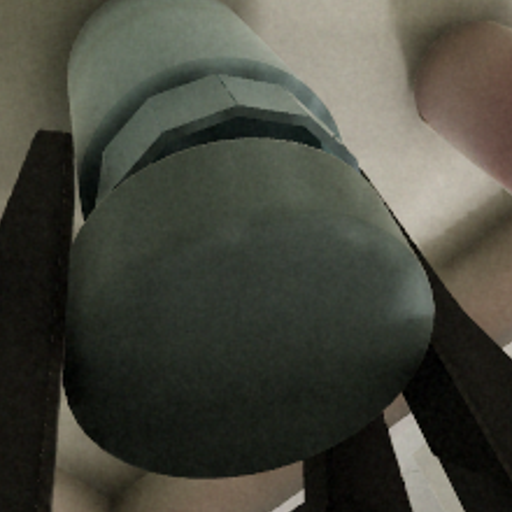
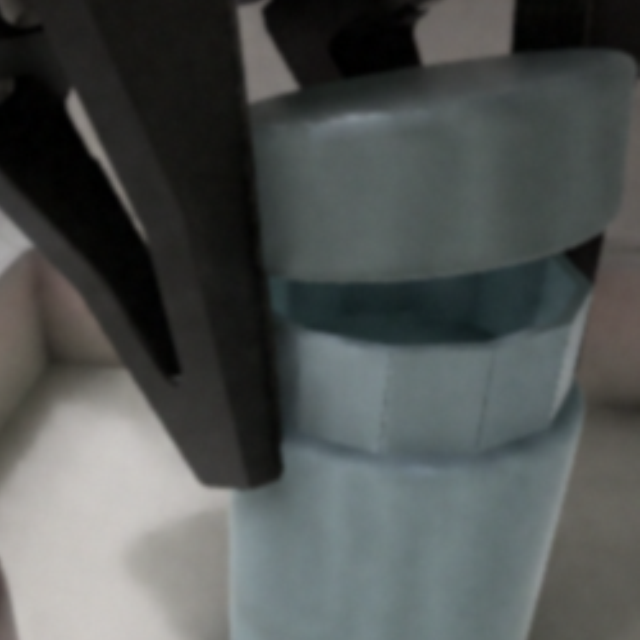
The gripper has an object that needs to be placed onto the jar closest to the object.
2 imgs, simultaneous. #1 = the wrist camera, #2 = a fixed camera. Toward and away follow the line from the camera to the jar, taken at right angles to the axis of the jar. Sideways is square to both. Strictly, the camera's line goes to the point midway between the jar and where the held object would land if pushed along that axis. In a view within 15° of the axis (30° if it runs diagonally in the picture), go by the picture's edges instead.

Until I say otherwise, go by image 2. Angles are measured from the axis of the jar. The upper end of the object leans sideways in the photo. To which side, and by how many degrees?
Left, 6°
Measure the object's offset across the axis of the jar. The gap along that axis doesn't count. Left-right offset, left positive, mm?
1.3 mm
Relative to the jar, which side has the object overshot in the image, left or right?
Left
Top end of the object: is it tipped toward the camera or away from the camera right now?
away
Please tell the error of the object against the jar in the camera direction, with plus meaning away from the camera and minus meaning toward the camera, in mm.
+3.4 mm
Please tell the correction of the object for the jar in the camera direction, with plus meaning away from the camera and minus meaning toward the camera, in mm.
-3.4 mm
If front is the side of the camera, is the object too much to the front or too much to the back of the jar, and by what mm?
Too much to the back, 3.4 mm.
